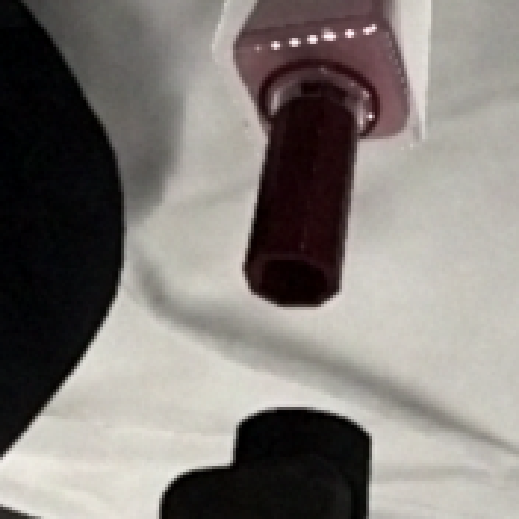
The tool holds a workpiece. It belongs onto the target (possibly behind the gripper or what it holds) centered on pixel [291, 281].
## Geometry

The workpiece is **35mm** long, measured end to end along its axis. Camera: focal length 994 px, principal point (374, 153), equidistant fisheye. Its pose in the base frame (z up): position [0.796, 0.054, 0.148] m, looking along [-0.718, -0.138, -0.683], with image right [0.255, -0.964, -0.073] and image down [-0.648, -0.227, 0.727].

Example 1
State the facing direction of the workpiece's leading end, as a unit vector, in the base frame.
[0.00, 0.03, -1.00]

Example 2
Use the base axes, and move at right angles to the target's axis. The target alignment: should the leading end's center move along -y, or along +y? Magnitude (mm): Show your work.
Move right ≈ -4.2 mm, along [0.12, -0.99, 0.00]
Move farther from the camera ≈ -7.9 mm, along [-0.99, -0.12, 0.00]
y: -4.2 × -0.99 + -7.9 × -0.12 = 5.1 mm
So: +y, 5.1 mm

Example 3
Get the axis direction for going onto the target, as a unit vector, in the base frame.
[0.00, 0.00, -1.00]

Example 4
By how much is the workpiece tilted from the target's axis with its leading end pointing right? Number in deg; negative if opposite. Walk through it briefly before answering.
Leading end at (303, 437)
10 mm back along its center line: (296, 511)
If it were straight, that would be at (294, 511)
The difference has a component of 2.6 px right
At about 8.49 px/mm, that's 2.6 / 8.49 = 0.3 mm
Its rear end leans asin(0.3 / 10) = 2° that way, so its leading end points left
So: -2

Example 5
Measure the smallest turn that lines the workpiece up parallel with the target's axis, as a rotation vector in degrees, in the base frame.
[-2, 0, 0]

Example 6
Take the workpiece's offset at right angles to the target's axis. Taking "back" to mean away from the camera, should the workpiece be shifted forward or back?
forward

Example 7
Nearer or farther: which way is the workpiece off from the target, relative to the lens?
Farther
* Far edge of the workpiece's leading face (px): (299, 464)
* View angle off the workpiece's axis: 64 degrees
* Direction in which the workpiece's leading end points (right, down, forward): [0.04, -0.74, 0.67]
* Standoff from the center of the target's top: 17.6 mm
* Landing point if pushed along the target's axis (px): (318, 319)
